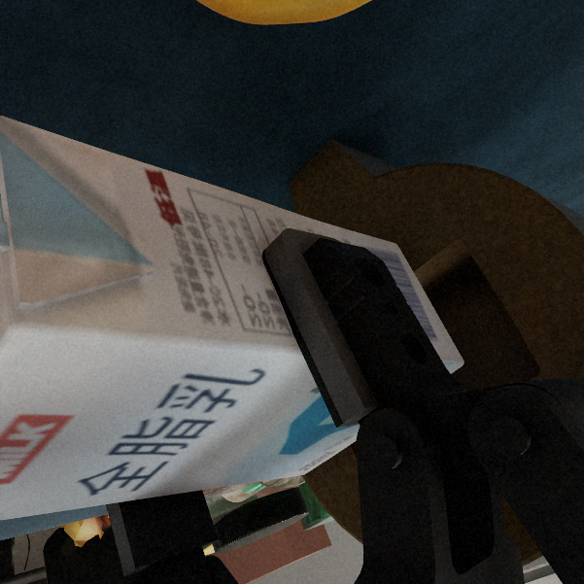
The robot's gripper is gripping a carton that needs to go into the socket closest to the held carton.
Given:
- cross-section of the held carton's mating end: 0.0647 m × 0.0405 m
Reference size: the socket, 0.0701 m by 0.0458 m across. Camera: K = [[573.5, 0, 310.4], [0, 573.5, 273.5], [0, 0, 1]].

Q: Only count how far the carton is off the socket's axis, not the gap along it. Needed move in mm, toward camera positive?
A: 6.2 mm
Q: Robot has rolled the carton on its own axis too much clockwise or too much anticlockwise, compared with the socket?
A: anticlockwise
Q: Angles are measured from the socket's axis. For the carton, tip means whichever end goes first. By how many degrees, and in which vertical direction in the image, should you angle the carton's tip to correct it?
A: 4° up
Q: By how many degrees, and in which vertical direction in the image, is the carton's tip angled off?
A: 4° down
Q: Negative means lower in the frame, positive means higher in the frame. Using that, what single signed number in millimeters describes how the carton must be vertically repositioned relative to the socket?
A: -0.6 mm
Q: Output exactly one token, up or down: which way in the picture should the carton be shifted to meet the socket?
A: down
